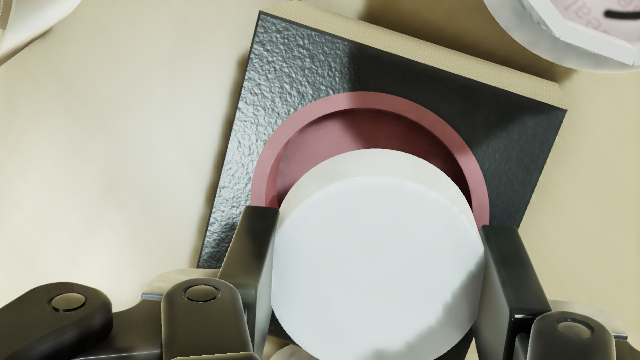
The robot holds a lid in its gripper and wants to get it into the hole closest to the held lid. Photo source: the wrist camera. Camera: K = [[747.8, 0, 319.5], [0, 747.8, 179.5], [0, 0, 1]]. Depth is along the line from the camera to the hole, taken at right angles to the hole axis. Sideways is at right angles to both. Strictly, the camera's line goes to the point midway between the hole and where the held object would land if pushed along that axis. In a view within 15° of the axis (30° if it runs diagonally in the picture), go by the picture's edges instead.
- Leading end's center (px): (374, 244)
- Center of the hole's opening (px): (365, 210)
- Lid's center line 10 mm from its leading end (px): (375, 265)
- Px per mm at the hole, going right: 4.2
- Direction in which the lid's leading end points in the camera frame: [0.05, -0.35, 0.94]
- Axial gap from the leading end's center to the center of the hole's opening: 15.9 mm
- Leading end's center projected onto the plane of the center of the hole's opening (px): (384, 219)
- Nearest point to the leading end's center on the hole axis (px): (353, 235)

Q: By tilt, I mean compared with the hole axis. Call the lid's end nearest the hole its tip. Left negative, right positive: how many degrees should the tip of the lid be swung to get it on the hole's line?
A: 11°

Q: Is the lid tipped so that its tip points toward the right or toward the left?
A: Its tip points toward the left.

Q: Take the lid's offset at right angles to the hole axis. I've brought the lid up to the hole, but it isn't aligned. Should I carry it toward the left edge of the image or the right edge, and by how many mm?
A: The left edge, 5.0 mm
